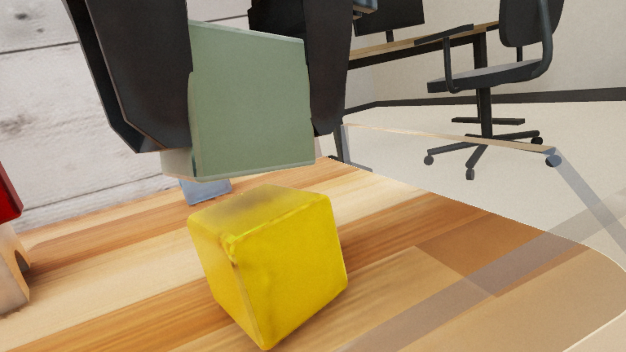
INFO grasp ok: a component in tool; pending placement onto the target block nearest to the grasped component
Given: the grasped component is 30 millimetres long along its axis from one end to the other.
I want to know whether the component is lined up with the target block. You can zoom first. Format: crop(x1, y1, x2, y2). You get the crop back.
crop(70, 0, 400, 330)
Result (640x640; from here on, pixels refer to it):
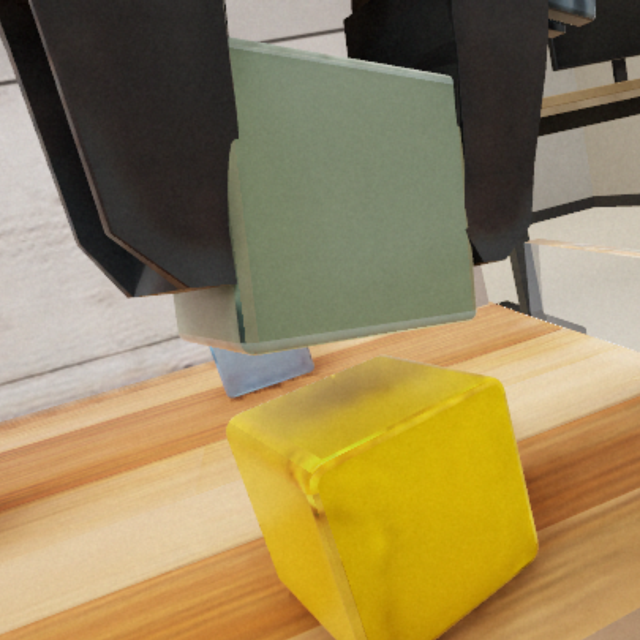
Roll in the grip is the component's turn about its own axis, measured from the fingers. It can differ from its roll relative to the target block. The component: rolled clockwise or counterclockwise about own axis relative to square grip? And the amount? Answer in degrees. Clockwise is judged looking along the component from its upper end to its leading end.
clockwise, 0.9°
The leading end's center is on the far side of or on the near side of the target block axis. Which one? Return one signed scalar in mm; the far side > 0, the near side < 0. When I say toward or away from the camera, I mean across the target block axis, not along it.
-0.4
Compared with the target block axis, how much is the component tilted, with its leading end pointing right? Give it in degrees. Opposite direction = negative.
-10.5
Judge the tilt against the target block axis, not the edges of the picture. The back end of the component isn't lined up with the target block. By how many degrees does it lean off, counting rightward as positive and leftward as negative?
+10.5°
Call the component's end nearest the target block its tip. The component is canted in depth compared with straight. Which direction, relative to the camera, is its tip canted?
Toward the camera
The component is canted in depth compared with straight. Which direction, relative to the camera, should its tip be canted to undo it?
Away from the camera
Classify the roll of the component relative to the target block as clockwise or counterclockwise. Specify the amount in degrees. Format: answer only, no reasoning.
counterclockwise, 0.1°
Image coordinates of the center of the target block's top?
(355, 396)
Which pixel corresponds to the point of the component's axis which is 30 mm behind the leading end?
(299, 95)
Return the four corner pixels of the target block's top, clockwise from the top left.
(221, 418), (385, 350), (501, 372), (306, 472)
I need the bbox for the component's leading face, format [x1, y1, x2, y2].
[176, 318, 481, 358]
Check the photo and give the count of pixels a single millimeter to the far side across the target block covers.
2.3
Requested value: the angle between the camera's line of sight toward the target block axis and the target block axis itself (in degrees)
71.6°
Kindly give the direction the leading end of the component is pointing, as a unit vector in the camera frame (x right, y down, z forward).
[0.07, 0.99, 0.12]
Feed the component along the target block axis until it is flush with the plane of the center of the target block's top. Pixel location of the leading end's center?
(344, 400)
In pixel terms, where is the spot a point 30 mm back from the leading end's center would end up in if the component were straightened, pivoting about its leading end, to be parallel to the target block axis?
(251, 92)
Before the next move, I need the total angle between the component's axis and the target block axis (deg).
12.5°
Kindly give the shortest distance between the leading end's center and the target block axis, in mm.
1.7 mm
